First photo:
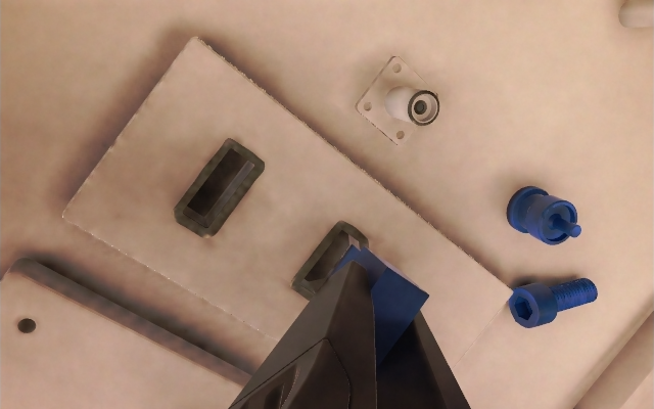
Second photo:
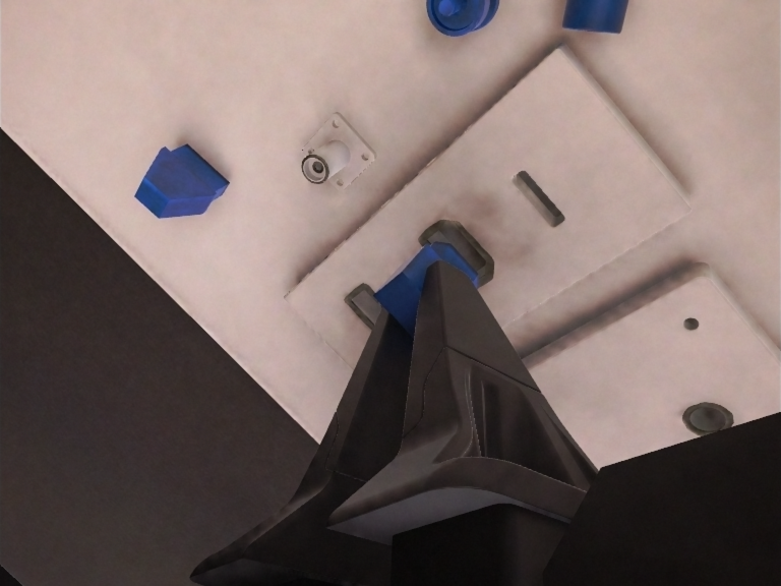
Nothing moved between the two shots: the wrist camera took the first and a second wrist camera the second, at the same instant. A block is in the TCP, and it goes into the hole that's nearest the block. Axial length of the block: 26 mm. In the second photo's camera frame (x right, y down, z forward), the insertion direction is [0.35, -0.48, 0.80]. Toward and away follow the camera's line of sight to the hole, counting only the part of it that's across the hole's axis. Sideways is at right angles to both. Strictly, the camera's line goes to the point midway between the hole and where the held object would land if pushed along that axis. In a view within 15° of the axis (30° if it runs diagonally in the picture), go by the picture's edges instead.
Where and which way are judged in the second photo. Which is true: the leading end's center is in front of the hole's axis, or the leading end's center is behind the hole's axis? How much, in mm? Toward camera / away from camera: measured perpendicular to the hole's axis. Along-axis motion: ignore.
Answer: 0.5 mm in front
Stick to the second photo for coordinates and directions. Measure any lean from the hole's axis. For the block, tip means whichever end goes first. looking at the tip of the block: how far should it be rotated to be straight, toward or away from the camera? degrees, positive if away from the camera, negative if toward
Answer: +4°
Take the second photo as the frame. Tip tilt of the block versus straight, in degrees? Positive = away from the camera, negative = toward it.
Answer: -4°
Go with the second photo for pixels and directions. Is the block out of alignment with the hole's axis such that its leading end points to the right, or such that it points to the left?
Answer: right
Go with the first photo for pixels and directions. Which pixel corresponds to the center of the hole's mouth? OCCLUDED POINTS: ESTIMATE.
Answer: (334, 266)
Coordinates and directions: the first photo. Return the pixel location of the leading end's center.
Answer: (345, 281)
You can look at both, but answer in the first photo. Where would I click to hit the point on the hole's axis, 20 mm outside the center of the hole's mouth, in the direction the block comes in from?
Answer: (359, 299)
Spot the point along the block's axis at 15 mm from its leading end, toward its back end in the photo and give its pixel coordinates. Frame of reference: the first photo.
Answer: (363, 303)
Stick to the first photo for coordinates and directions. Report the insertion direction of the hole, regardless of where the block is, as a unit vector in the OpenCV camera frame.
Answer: [-0.28, -0.28, 0.92]
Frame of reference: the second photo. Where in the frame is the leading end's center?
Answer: (454, 267)
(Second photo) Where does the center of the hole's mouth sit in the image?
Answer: (459, 254)
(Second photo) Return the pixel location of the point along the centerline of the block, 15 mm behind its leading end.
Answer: (432, 294)
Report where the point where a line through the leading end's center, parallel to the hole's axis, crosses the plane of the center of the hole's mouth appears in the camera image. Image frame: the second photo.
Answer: (461, 254)
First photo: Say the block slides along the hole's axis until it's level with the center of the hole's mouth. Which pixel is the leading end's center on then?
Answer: (335, 268)
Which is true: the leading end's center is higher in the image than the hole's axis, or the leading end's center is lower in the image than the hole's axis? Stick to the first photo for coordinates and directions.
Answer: lower
